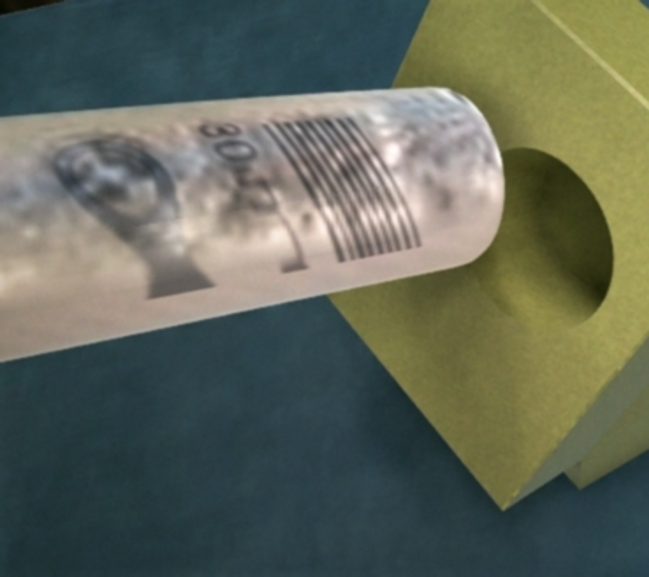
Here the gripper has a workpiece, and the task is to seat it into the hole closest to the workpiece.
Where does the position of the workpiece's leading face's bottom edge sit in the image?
x=472, y=261
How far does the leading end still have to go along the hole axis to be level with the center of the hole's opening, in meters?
0.0064 m
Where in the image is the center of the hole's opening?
x=533, y=242
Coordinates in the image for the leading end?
x=454, y=176
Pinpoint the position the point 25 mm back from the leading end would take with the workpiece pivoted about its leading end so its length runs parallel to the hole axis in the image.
x=361, y=200
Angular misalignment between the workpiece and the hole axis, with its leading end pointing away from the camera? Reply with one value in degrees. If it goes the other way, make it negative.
-11
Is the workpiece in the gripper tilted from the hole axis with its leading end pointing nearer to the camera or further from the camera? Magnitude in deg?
11° nearer
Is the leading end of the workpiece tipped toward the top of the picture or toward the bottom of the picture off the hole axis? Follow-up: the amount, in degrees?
6° down
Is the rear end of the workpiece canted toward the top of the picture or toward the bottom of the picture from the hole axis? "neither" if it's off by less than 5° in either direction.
up
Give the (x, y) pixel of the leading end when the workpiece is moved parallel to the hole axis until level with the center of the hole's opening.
x=475, y=170
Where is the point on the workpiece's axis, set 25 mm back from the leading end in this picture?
x=344, y=191
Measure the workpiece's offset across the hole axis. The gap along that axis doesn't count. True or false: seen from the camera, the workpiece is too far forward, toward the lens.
False
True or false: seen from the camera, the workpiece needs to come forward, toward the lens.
True
